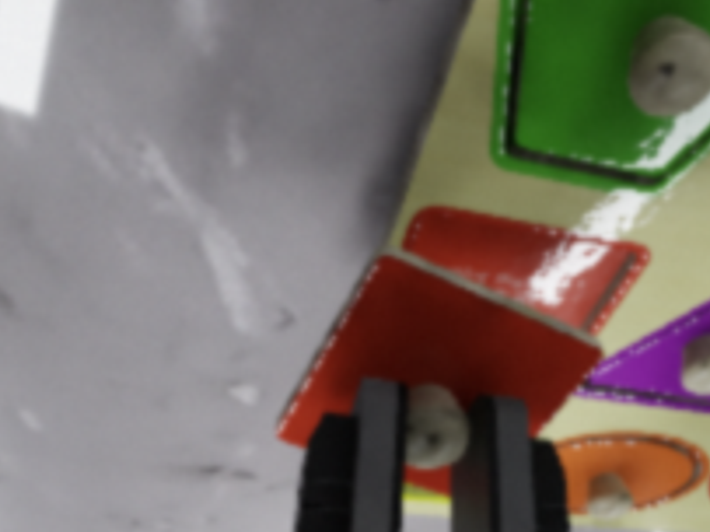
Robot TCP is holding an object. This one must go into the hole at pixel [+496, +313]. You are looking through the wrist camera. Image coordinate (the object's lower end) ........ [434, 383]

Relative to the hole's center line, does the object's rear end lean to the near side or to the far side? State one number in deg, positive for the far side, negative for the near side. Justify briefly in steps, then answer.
Leading end at [434, 383]
10 mm back along its center line: [438, 424]
If it were straight, that would be at [439, 432]
The difference has a component of 7.6 px to the near side
At about 3.45 px/mm, that's 7.6 / 3.45 = 2.2 mm
Its rear end leans asin(2.2 / 10) = 13° that way, so its leading end points to the far side
=> -13
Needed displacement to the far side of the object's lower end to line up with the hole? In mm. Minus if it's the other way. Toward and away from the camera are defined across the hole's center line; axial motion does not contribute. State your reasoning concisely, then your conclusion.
Leading end at [434, 383], hole at [496, 313]
Gap along the axis ≈ 28.0 mm
Pushed straight in, it lands at [421, 267]
Its miss has a component of 56.4 px to the near side
Scale that way ≈ 3.48 px/mm
Offset = 56.4 / 3.48 = 16.2 mm
=> 16.2
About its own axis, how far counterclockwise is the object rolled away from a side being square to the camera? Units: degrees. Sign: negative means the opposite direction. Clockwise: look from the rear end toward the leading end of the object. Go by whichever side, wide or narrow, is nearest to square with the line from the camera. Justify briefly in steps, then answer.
Across its leading end, its midline runs from [321, 340] to [535, 423]
Square to the camera, that would run from [312, 395] to [556, 372]
So it's rolled about 34° clockwise
=> -34
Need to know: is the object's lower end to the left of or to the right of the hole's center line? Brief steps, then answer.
Leading end at [434, 383], hole at [496, 313]
Gap along the axis ≈ 28.0 mm
Pushed straight in, it lands at [421, 267]
Its miss has a component of 67.3 px left
Scale that way ≈ 5.03 px/mm
Offset = 67.3 / 5.03 = 13.4 mm
=> Left
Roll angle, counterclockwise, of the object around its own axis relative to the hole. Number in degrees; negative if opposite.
-13
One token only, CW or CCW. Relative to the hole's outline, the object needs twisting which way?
CCW
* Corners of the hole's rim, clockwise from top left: [426, 211], [643, 253], [549, 388], [366, 365]
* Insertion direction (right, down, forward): [-0.09, -0.80, 0.59]
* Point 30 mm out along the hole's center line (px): [518, 433]
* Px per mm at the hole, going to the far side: 3.2
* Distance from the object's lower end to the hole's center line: 21.0 mm
